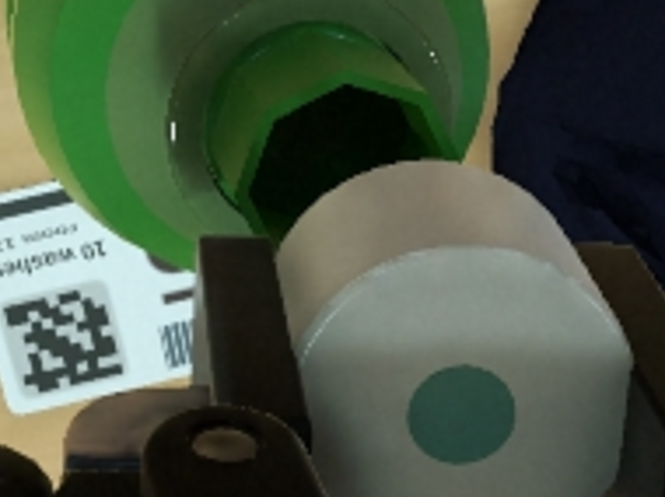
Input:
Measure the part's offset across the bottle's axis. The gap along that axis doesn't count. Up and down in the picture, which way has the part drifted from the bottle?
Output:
Down

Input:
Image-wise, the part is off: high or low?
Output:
Low

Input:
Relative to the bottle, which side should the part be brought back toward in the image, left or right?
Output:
Left

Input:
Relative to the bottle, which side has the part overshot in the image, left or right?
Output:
Right

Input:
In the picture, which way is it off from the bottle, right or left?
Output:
right

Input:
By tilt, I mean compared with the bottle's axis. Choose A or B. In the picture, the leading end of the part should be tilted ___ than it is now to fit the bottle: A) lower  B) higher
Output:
A

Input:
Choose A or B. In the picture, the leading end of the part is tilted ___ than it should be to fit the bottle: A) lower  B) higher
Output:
B

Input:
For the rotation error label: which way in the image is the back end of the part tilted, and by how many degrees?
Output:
Left, 6°

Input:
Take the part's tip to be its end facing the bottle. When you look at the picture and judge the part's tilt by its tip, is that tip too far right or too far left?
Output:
The tip is too far right.

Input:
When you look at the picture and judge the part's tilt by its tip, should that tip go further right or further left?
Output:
The tip should go further left.
